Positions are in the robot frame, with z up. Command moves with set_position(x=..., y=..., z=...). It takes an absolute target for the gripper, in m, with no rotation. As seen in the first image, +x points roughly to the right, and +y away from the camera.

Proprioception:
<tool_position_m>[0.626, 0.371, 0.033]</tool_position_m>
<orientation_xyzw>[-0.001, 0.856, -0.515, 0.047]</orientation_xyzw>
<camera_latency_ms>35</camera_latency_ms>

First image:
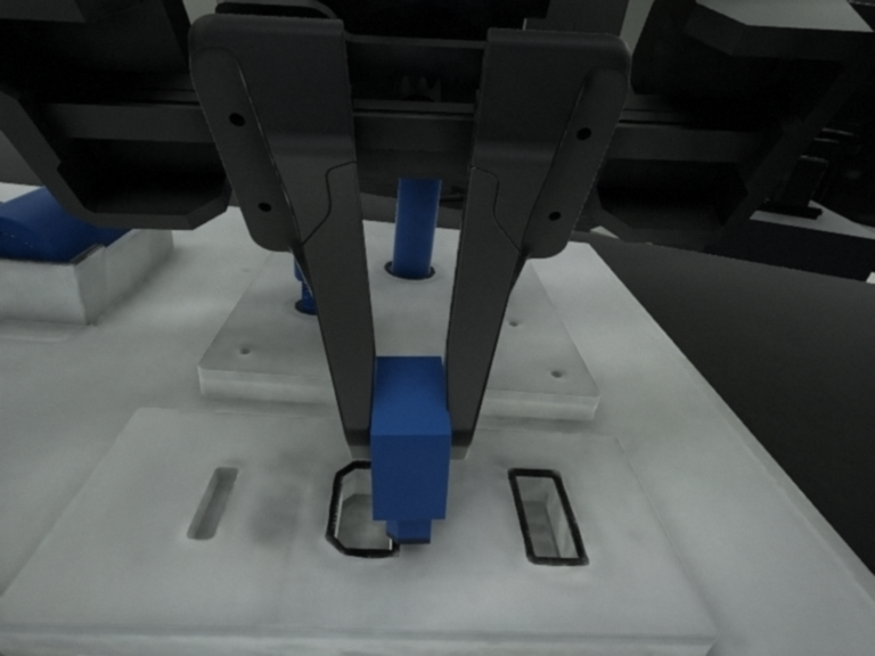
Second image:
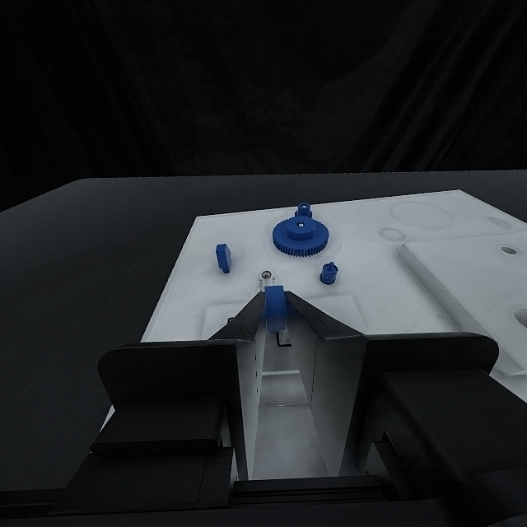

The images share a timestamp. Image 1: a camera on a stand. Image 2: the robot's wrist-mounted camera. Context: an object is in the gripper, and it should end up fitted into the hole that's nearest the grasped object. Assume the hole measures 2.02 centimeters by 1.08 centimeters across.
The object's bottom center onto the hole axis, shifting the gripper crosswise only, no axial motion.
set_position(x=0.618, y=0.375, z=0.033)
